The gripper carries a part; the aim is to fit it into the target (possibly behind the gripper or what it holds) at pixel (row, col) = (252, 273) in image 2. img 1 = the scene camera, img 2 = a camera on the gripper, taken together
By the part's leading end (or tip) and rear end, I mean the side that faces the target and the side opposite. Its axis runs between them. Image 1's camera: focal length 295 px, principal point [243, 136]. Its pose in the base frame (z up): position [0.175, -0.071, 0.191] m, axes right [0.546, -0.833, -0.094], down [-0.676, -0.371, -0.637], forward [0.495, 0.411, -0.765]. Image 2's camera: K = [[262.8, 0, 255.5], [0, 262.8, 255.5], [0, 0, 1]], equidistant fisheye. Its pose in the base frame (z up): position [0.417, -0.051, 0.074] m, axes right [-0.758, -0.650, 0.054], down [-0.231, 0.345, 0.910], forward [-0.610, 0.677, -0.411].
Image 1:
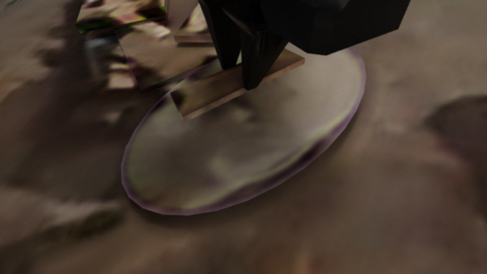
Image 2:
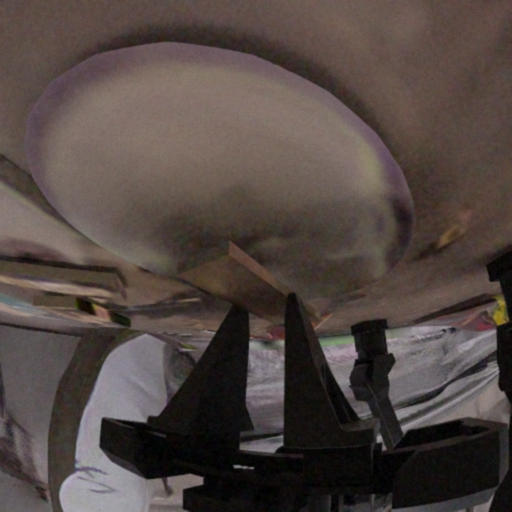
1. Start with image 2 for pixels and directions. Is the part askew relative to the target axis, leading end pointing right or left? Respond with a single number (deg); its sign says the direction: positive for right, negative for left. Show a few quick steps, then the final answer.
Leading end at [265, 295]
10 mm back along its center line: [266, 313]
If it were straight, that would be at [267, 314]
The difference has a component of 0.5 px left
At about 1.91 px/mm, that's 0.5 / 1.91 = 0.3 mm
Its rear end leans asin(0.3 / 10) = 2° that way, so its leading end points right
Answer: 2

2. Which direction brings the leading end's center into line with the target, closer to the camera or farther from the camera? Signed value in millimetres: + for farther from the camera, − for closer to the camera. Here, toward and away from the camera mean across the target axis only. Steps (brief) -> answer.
Image 2: leading end at [265, 295], target at [273, 252]
Image 1: leading end at [238, 81], target at [254, 102]
Let g be the gap along the axis, d the offset away from image 2's camera, and s the offset to the right in image 2
s ≈ -5.8 mm
In image 2 it looks 23.0 mm out along the axis: 0.91 g + 0.42 d + 0.01 s = 23.0
In image 1 it looks -10.9 mm across the axis (right is positive): -0.99 d + 0.16 s = -10.9
Solving: g = 20.7 mm, d = 10.1 mm
Answer: -10.1

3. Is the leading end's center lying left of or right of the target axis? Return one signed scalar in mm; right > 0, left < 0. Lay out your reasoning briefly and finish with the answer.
Leading end at [265, 295], target at [273, 252]
Gap along the axis ≈ 20.8 mm
Pushed straight in, it lands at [263, 260]
Its miss has a component of 10.7 px left
Scale that way ≈ 1.83 px/mm
Offset = 10.7 / 1.83 = 5.8 mm
Answer: -5.8

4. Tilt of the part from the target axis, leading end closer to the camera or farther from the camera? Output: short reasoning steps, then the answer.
If it were straight, the part would be seen about 75° from end-on
It's seen about 71° from end-on
Its rear end leans 75 - 71 = 4° closer to the camera, so its leading end points farther from the camera
Answer: farther
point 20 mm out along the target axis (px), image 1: [252, 83]
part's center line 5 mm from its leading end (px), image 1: [238, 76]
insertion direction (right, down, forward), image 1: [0.09, 0.64, 0.77]
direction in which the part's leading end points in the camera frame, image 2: [-0.02, -0.89, 0.46]
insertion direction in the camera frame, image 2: [-0.05, -0.91, 0.41]
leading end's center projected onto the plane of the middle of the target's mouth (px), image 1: [241, 99]

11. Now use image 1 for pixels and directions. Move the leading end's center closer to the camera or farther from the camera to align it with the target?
closer
